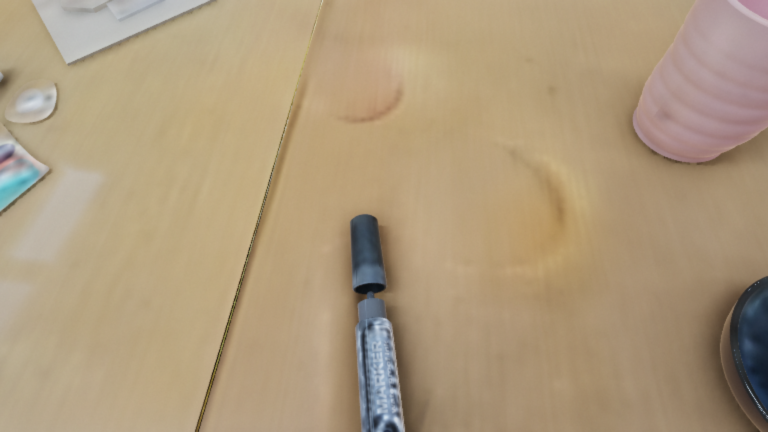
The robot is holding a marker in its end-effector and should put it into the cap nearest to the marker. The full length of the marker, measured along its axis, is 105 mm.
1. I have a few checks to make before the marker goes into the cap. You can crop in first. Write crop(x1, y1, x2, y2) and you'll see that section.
crop(290, 230, 430, 370)
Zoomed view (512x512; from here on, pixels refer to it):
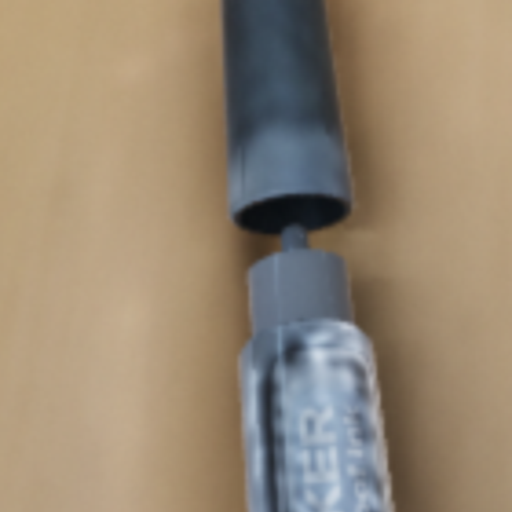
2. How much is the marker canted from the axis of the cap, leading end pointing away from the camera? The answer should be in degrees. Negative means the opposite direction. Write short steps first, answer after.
If it were straight, the marker would be seen about 70° from end-on
It's seen about 64° from end-on
Its tail end leans 70 - 64 = 6° nearer to the camera, so its leading end points further from the camera
=> +6
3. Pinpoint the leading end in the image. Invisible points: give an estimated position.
x=293, y=225
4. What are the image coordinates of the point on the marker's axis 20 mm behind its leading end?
x=305, y=354
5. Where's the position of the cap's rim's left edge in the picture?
x=238, y=220
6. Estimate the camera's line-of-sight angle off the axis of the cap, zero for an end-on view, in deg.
70
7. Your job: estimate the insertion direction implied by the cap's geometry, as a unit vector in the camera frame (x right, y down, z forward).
[-0.11, -0.86, 0.50]
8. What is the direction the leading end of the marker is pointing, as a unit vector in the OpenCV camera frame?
[-0.10, -0.80, 0.59]
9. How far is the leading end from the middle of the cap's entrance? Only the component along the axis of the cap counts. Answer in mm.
1.9 mm
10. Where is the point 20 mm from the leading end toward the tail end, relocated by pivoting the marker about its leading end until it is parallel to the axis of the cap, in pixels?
x=306, y=359
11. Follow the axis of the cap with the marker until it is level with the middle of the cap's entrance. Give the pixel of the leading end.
x=292, y=213
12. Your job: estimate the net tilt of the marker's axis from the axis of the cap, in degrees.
6
